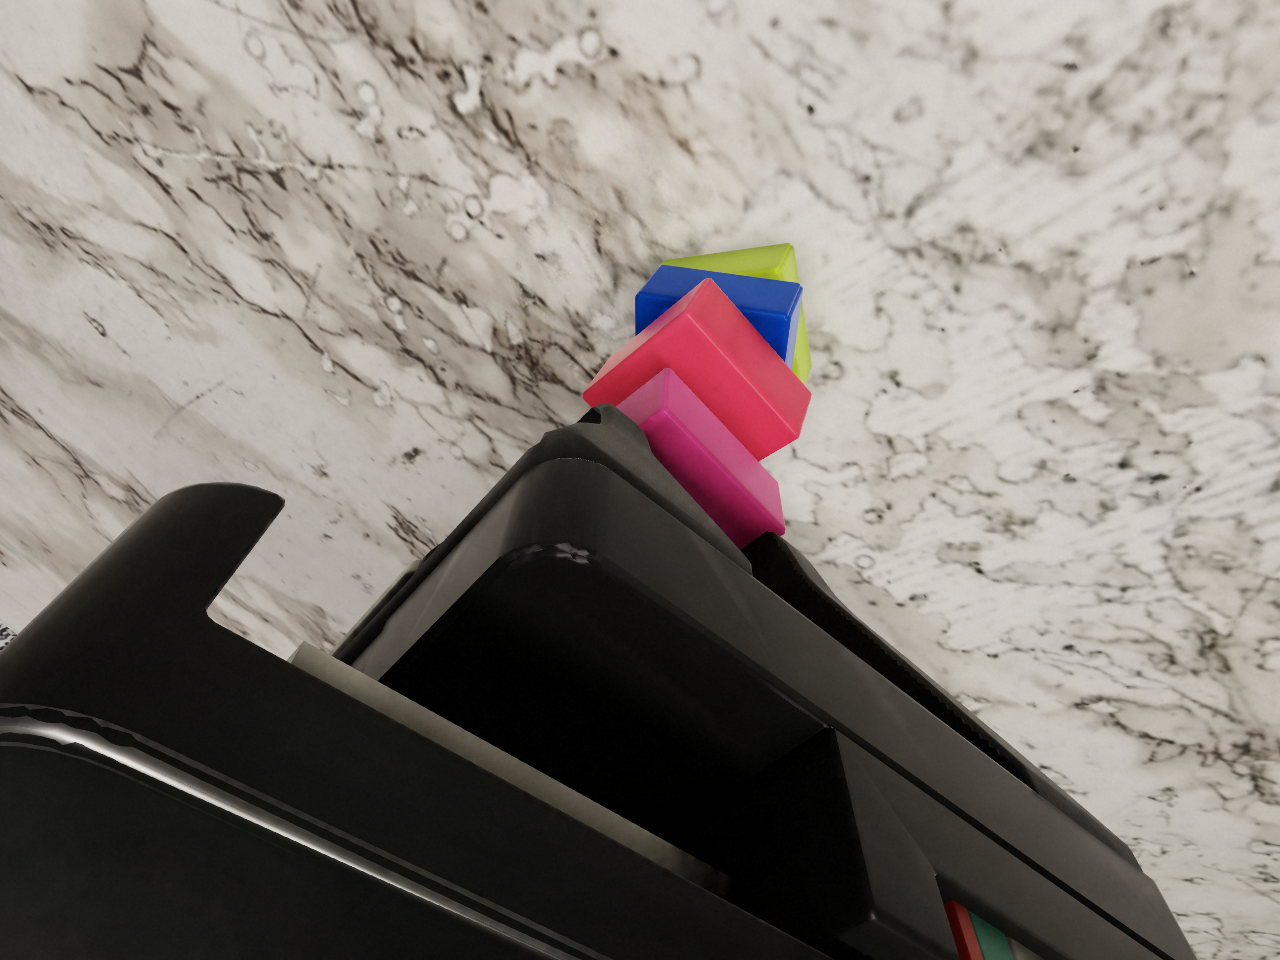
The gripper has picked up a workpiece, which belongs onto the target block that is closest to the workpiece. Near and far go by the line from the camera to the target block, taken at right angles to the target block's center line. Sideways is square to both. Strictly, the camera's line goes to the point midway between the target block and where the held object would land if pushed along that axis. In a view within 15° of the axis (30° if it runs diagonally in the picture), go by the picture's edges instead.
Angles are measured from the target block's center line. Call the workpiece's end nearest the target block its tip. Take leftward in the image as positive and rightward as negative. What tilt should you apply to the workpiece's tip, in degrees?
-13°
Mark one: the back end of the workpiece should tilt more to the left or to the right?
left
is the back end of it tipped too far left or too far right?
right
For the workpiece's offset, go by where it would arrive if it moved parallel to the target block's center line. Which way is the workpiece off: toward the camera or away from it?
Away from the camera, 4.9 mm.
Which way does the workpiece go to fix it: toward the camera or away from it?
Toward the camera, 4.9 mm.
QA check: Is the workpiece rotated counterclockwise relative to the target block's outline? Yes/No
No
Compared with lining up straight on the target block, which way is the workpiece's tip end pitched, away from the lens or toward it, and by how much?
Away from the lens, 10°
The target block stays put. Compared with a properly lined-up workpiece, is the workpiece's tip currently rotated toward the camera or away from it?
The tip is rotated 10° away from the camera.
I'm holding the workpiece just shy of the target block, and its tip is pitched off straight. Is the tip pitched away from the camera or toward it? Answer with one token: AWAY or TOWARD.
AWAY
